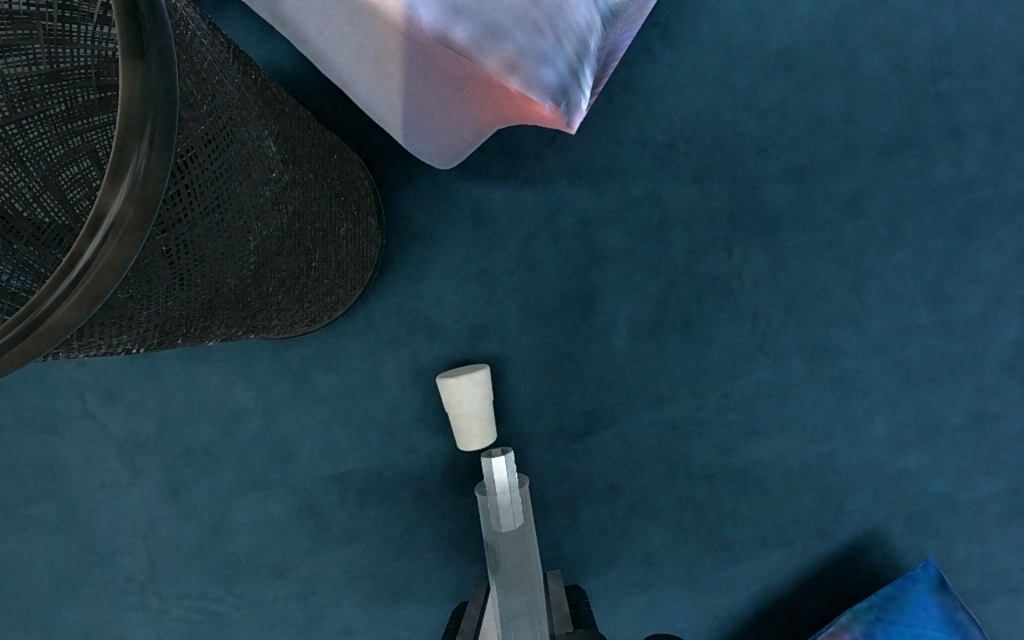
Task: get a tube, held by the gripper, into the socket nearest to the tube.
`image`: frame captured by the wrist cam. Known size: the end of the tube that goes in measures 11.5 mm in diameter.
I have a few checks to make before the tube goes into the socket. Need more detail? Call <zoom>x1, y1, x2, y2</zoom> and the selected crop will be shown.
<zoom>410, 420, 580, 590</zoom>
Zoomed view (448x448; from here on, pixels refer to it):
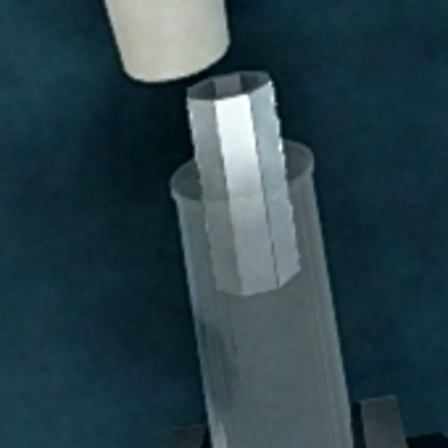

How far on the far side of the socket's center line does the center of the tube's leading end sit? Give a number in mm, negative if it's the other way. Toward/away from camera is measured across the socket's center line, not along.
-2.4

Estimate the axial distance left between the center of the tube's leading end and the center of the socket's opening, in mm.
4.6 mm

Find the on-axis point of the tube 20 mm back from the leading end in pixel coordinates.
(251, 236)

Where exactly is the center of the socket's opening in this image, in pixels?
(178, 57)

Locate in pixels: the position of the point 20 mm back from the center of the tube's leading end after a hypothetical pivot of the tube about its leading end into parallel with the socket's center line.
(257, 224)

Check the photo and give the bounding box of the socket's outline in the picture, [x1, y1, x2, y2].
[132, 37, 222, 80]

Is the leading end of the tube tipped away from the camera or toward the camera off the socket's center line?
Away

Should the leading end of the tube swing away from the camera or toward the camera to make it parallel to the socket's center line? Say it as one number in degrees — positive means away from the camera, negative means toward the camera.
-7.5

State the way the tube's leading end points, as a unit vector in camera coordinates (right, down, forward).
[-0.16, -0.98, 0.10]

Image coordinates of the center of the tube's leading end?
(228, 85)

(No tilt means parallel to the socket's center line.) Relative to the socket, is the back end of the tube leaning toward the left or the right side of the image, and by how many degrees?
Toward the left side, 3.3 degrees

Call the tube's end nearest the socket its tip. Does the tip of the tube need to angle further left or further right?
Further left

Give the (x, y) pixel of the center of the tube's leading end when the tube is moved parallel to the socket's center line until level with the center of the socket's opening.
(221, 53)
